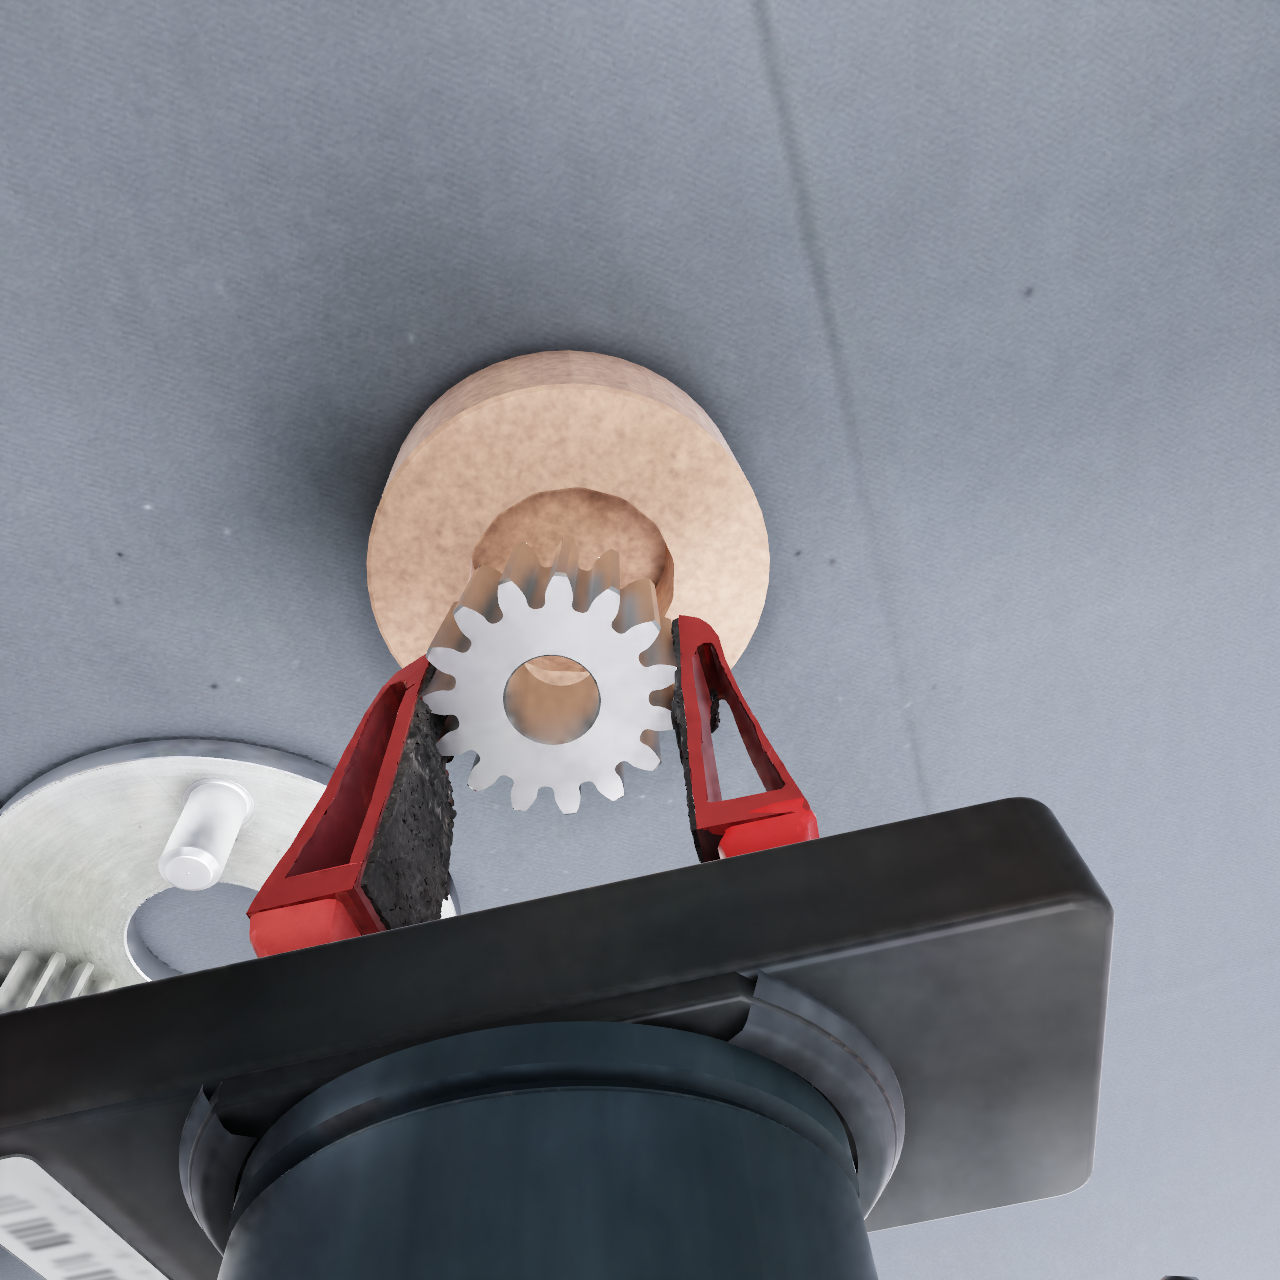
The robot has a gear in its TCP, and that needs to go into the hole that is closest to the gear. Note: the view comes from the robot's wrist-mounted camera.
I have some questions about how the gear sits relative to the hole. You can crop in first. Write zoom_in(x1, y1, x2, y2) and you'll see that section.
zoom_in(340, 340, 830, 830)
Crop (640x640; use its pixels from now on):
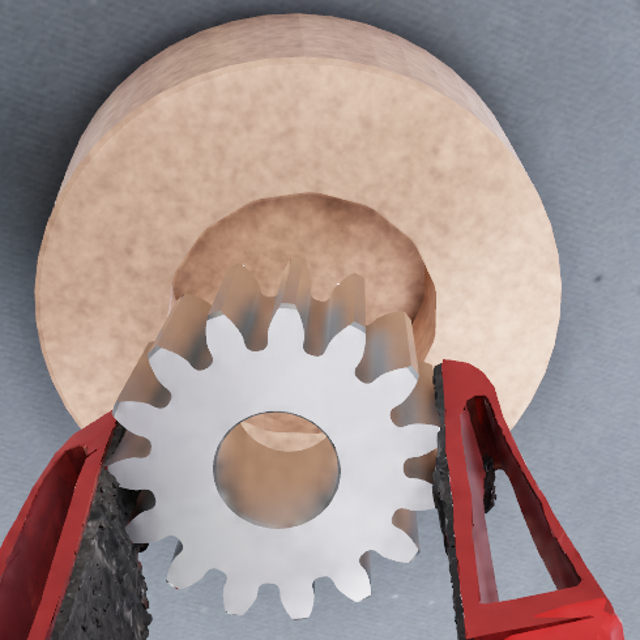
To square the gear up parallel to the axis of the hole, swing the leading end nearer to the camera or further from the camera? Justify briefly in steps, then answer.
If it were straight, the gear would be seen about 31° from end-on
It's seen about 20° from end-on
Its tail end leans 31 - 20 = 11° nearer to the camera, so its leading end points further from the camera
Answer: nearer
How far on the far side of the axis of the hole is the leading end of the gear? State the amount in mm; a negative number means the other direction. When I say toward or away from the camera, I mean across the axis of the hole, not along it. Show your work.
Leading end at (288, 401), hole at (303, 319)
Gap along the axis ≈ 31.0 mm
Pushed straight in, it lands at (283, 305)
Its miss has a component of 15.6 px nearer to the camera
Scale that way ≈ 5.44 px/mm
Offset = 15.6 / 5.44 = 2.9 mm
Answer: -2.9
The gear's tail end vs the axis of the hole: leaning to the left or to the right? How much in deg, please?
4° left
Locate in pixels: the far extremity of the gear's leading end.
(295, 536)
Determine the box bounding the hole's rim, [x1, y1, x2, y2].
[166, 192, 435, 433]
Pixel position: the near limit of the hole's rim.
(295, 192)
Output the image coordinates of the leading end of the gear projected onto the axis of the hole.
(311, 417)
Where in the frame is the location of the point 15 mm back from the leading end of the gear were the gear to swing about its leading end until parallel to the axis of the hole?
(291, 459)
